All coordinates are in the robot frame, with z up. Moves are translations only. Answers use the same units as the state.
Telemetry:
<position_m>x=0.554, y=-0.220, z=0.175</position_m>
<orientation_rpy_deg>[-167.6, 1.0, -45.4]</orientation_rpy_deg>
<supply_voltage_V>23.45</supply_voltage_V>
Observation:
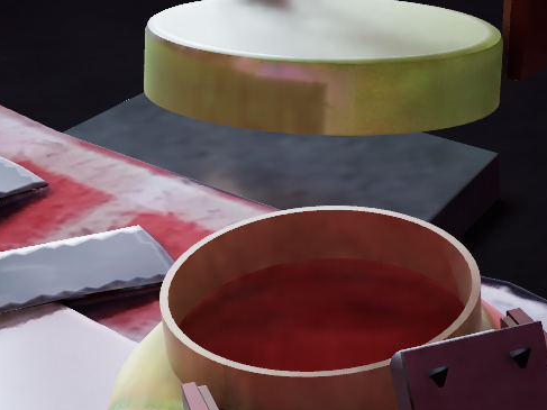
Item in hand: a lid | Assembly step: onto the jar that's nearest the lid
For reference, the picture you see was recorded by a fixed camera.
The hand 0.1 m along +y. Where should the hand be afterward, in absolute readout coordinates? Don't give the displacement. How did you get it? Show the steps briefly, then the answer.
Now at x=0.554, y=-0.220, z=0.175
Move by x=0.000, y=0.100, z=0.000
x: 0.554 + 0.000 = 0.554
y: -0.220 + 0.100 = -0.120
z: 0.175 + 0.000 = 0.175
Final answer: x=0.554, y=-0.120, z=0.175
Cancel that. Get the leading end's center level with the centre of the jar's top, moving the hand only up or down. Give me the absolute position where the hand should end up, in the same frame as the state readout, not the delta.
x=0.554, y=-0.220, z=0.130
